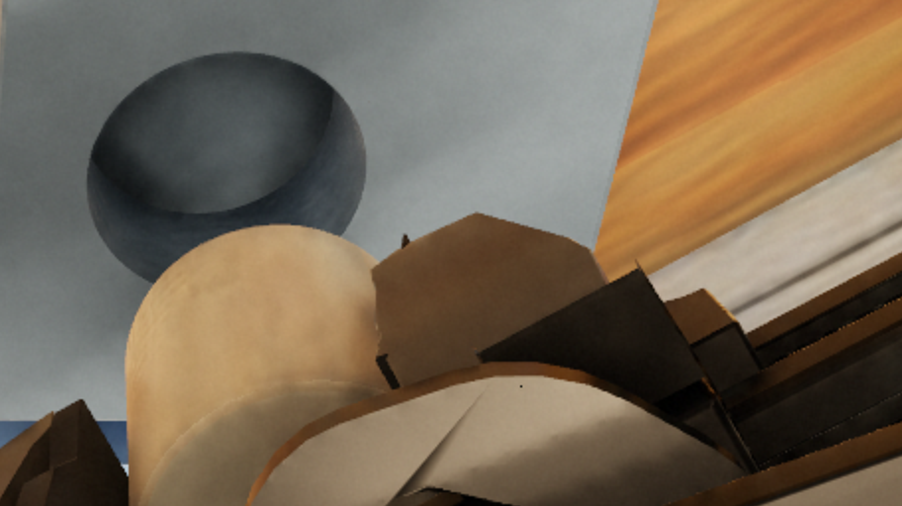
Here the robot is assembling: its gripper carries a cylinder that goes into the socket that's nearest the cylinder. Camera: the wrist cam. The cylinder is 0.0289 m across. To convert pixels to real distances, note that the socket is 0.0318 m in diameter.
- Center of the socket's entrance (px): [227, 179]
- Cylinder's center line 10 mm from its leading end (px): [283, 408]
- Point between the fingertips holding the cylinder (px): [294, 439]
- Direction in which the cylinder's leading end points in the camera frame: [-0.06, -0.29, 0.95]
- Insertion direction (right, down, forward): [-0.12, -0.42, 0.90]
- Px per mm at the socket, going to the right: 8.9
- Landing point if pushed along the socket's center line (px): [232, 210]

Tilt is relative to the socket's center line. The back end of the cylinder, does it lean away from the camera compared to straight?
No

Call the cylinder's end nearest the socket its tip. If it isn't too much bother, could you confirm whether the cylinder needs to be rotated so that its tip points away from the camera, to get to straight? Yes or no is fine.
No

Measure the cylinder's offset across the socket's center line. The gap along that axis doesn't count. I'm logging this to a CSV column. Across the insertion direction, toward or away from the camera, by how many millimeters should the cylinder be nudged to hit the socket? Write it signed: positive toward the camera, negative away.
4.2

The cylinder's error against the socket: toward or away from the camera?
Away
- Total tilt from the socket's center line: 9 degrees
